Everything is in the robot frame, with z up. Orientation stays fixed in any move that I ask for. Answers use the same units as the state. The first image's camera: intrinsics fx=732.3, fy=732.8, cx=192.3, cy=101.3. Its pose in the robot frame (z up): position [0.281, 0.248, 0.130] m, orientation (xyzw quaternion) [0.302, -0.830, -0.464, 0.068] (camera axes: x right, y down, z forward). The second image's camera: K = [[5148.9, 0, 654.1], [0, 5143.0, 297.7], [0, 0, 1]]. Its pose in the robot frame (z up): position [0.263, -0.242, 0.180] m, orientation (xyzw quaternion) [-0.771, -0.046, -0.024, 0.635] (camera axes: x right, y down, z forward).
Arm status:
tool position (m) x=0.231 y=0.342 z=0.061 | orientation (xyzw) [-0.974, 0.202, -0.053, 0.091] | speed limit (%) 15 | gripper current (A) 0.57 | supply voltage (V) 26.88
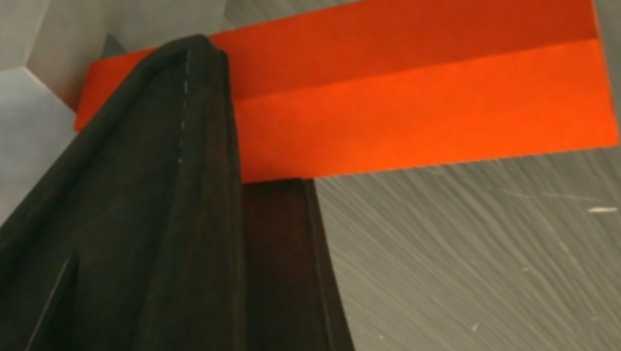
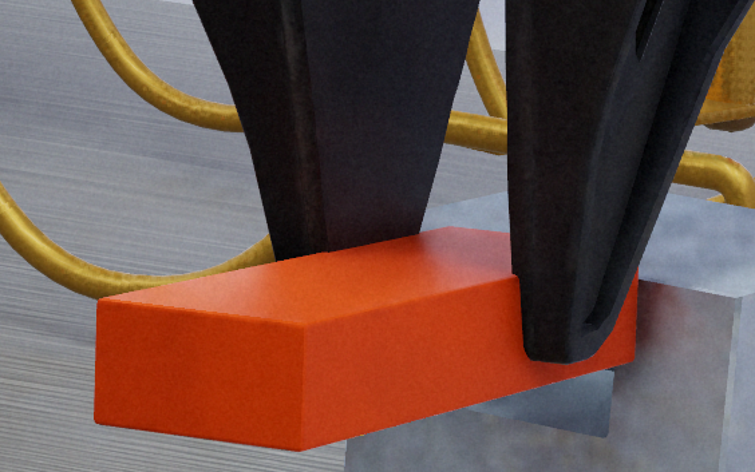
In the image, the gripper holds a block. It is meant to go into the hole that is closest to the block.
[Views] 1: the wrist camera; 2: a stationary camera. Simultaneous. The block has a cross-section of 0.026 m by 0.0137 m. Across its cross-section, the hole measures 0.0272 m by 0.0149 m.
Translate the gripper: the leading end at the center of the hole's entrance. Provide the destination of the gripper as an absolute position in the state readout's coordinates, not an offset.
x=0.228 y=0.345 z=0.052
